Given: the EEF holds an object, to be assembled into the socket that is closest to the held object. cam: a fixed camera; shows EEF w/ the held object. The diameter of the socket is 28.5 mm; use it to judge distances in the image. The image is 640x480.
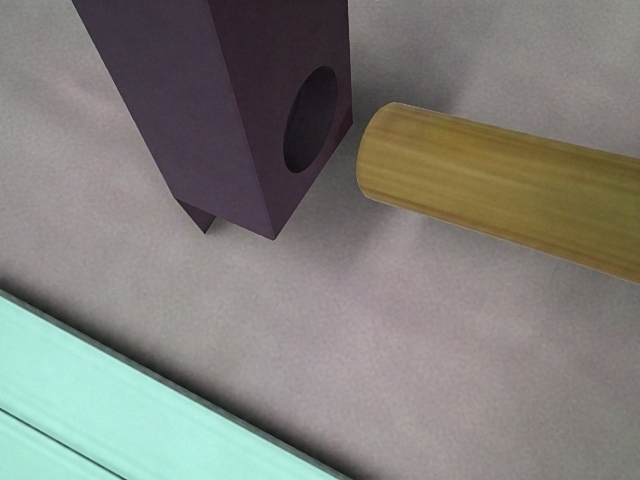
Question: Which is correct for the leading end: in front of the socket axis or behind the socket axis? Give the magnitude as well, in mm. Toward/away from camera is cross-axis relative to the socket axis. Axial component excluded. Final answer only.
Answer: 15 mm behind
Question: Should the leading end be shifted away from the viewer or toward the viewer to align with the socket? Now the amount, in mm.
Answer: 15 mm toward
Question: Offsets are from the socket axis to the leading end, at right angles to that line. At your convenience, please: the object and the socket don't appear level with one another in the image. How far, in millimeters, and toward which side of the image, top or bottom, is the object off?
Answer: Toward the bottom, 1 mm
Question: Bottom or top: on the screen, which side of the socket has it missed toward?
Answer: bottom
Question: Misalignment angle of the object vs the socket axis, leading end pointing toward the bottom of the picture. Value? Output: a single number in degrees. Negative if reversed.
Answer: 3.6
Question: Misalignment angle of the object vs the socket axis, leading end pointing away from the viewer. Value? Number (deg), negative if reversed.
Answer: 11.8
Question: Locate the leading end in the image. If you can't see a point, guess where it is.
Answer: (380,150)
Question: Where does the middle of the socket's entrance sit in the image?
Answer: (312,121)
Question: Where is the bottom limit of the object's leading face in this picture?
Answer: (366,197)
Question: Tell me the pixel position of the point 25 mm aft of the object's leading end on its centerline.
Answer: (464,173)
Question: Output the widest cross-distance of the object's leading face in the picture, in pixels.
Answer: 99
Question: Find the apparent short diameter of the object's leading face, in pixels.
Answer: 45
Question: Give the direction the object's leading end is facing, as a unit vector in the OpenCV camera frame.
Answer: [-0.80, -0.32, 0.51]
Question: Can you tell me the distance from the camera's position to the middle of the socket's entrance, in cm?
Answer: 14.6 cm
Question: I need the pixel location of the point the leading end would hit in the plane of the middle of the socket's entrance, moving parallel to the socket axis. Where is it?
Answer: (329,132)
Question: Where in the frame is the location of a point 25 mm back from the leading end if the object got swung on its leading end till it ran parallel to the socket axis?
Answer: (466,181)
